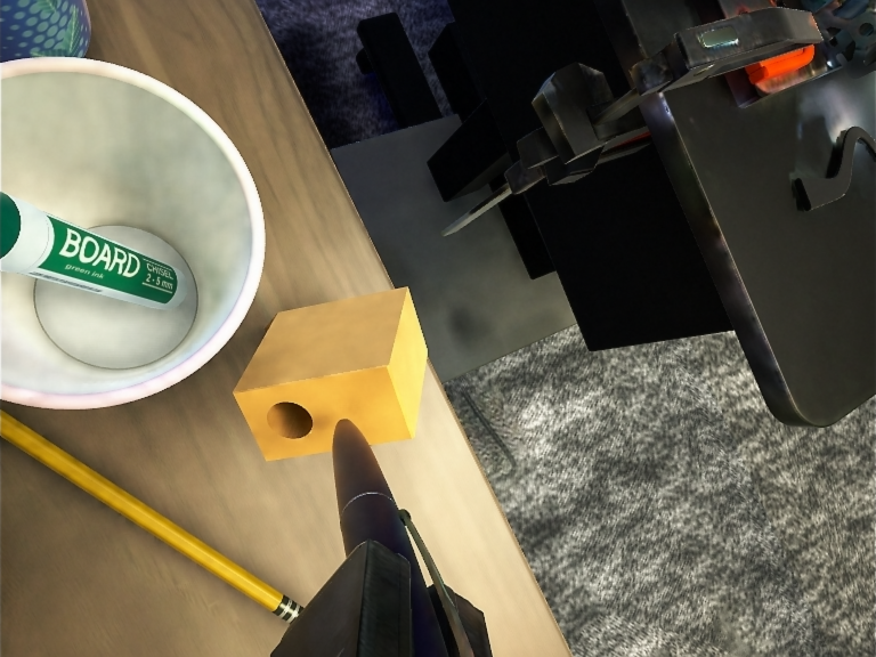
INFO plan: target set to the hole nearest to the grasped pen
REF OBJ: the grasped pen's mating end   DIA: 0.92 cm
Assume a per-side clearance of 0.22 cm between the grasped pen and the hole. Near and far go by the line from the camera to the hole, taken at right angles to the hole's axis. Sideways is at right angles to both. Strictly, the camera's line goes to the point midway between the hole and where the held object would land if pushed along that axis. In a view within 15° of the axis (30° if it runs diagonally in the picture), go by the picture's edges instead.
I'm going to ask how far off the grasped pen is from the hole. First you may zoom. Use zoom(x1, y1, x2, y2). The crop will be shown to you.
zoom(230, 250, 480, 500)
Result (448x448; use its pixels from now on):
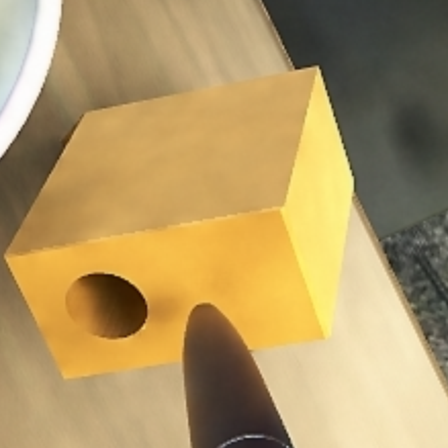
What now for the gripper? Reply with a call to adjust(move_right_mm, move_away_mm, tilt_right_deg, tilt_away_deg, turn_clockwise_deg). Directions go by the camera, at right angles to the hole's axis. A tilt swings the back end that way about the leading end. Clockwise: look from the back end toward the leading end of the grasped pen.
adjust(-15.4, 10.5, -6, 29, 0)
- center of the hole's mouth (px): (106,306)
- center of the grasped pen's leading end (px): (204,319)
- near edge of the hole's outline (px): (116,275)
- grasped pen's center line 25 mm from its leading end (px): (216,362)
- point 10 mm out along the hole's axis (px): (89,346)
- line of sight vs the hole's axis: 41°
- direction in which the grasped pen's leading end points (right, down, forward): [-0.20, -0.09, 0.98]
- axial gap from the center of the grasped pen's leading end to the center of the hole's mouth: 0.0074 m
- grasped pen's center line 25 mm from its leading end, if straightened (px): (170,433)
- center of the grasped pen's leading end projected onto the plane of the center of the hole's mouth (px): (213,290)
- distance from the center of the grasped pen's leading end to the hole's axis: 0.0187 m
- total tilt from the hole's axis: 30°
